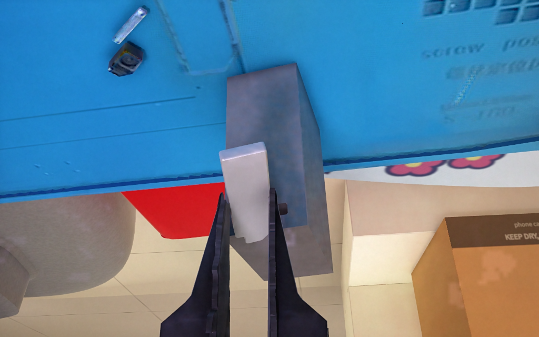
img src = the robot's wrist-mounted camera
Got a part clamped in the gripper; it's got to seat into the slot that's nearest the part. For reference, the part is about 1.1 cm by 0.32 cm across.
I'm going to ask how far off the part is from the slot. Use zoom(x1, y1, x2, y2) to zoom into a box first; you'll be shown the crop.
zoom(160, 110, 370, 320)
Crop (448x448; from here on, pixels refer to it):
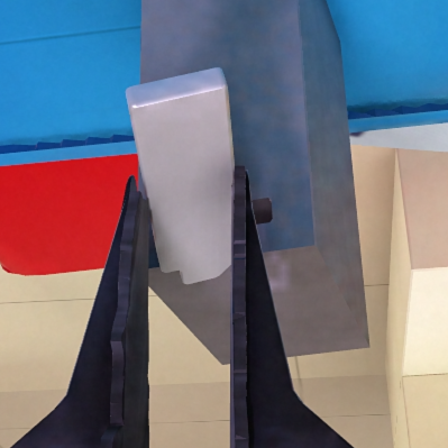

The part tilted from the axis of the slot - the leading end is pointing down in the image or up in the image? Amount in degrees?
down, 10°

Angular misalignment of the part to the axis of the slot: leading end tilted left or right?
left

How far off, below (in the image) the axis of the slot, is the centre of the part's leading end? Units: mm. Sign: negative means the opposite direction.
9.9

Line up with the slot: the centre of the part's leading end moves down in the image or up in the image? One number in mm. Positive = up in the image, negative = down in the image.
9.9

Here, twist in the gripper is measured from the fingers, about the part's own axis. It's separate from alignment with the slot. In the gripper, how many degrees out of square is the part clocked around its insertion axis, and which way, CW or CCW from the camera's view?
15° CCW

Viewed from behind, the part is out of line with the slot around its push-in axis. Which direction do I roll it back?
Clockwise

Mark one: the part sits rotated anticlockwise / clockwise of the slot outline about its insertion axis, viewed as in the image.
anticlockwise
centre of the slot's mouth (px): [232, 215]
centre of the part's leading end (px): [203, 271]
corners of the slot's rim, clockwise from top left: [193, 209], [271, 197], [272, 222], [193, 233]
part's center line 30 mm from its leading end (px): [183, 131]
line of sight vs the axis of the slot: 30°
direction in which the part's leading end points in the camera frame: [0.05, 0.64, 0.76]
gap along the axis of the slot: 3.9 mm
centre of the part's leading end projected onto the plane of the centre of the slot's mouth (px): [211, 282]
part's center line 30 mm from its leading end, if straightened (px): [125, 172]
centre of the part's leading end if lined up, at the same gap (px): [224, 203]
